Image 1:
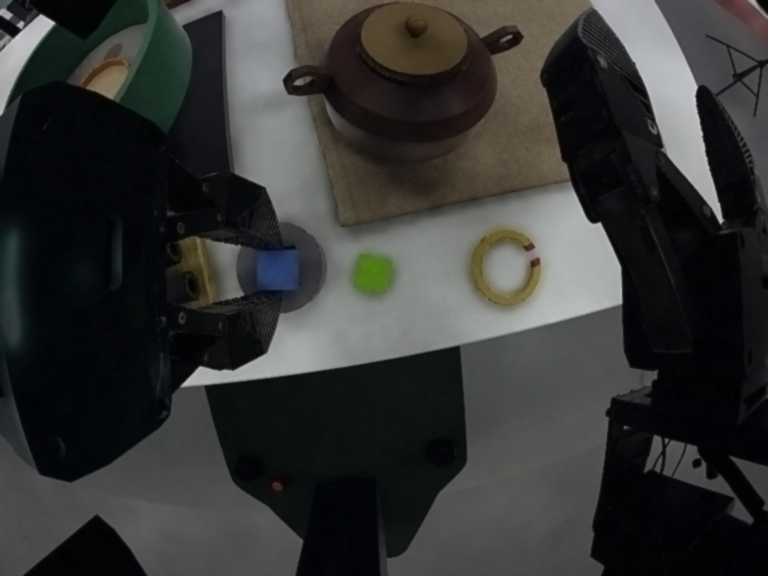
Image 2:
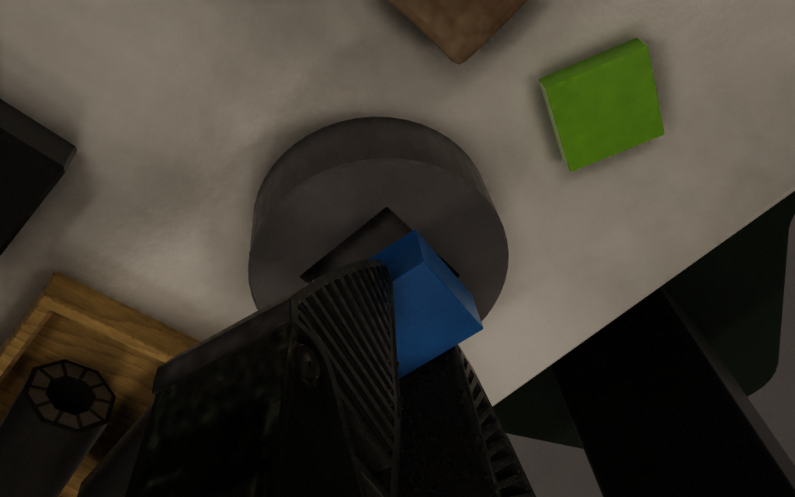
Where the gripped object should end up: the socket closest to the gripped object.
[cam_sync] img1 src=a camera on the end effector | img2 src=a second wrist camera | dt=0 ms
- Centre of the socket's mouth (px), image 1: (277, 267)
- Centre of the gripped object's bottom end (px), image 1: (280, 270)
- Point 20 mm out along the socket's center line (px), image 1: (269, 267)
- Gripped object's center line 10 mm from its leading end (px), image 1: (276, 270)
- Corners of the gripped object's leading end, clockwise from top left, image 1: (262, 252), (298, 250), (298, 288), (263, 289)
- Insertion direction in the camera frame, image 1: [-0.05, -0.05, 1.00]
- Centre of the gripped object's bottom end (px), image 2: (400, 290)
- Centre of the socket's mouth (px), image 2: (381, 276)
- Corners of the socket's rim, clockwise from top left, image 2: (298, 276), (386, 206), (460, 275), (376, 337)
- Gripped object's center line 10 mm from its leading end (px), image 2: (407, 319)
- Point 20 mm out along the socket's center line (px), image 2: (390, 332)
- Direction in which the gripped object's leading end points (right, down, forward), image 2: [-0.13, -0.57, 0.81]
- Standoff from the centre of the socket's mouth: 6.8 mm
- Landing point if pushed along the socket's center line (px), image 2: (397, 272)
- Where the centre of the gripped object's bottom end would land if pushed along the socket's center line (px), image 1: (283, 270)
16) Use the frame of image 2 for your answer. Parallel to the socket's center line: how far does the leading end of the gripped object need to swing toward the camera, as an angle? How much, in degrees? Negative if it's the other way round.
-0.3
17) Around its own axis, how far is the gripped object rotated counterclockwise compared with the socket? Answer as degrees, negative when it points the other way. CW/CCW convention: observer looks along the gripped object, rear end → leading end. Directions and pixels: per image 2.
-5.5
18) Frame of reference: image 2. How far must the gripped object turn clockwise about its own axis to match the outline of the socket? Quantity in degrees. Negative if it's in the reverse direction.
-5.5
